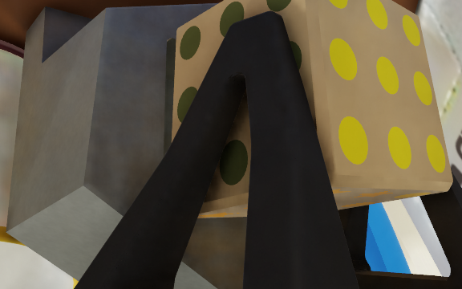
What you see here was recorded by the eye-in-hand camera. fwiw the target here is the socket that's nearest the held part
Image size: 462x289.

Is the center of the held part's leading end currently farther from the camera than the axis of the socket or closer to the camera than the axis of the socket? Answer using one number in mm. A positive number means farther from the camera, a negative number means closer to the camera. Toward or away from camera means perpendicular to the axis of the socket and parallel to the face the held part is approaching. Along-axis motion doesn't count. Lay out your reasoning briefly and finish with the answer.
Leading end at (245, 125), socket at (229, 123)
Gap along the axis ≈ 19.4 mm
Pushed straight in, it lands at (204, 148)
Its miss has a component of 34.3 px closer to the camera
Scale that way ≈ 2.05 px/mm
Offset = 34.3 / 2.05 = 16.7 mm
=> -16.7
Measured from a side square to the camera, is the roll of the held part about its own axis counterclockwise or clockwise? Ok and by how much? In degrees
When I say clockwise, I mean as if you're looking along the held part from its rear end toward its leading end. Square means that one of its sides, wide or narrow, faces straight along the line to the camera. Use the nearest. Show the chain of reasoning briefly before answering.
Across its leading end, its midline runs from (243, 49) to (247, 215)
Square to the camera, that would run from (220, 47) to (271, 208)
So it's rolled about 22° clockwise
=> 22° clockwise
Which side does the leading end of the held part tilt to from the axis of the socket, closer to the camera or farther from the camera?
Farther
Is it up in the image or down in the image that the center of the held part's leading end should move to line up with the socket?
Up
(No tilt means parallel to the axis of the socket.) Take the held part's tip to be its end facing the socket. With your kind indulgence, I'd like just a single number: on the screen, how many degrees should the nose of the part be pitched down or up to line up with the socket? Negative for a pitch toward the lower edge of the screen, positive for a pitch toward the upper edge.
-6°
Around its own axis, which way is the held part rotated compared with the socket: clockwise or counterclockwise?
Counterclockwise
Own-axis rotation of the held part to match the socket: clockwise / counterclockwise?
Clockwise
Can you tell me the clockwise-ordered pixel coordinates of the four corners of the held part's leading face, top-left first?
(174, 27), (296, 66), (308, 213), (165, 217)
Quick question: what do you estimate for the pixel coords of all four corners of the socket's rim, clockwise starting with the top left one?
(166, 35), (273, 80), (290, 207), (162, 190)
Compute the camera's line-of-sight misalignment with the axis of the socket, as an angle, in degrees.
49
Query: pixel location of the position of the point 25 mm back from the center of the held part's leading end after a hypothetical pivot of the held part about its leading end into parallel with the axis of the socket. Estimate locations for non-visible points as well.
(305, 92)
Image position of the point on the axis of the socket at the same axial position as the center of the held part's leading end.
(268, 102)
